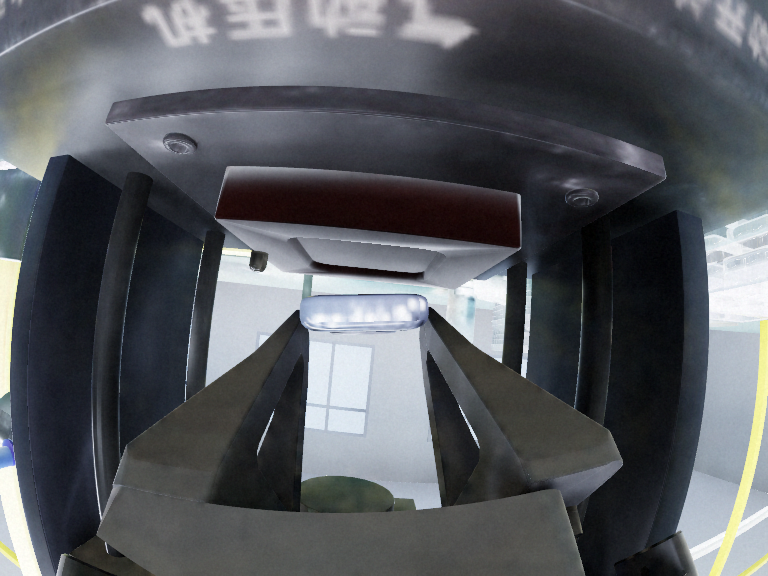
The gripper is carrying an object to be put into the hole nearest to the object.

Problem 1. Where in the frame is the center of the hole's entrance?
(366, 263)
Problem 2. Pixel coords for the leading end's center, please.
(362, 300)
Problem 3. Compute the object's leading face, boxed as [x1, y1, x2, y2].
[296, 292, 432, 305]
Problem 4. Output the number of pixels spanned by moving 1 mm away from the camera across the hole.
0.6
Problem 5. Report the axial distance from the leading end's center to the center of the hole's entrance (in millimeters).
12.8
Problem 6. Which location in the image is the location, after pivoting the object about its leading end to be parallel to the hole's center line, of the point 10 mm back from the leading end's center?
(359, 329)
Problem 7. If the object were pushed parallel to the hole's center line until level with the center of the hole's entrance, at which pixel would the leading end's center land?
(366, 263)
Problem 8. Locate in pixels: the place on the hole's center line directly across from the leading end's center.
(362, 300)
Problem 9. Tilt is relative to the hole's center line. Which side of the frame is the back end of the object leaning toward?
Right
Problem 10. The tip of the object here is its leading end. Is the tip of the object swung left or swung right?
It's swung left.
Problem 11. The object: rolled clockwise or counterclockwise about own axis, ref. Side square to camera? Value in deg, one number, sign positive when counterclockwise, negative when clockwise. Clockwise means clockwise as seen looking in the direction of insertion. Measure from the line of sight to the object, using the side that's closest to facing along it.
-2
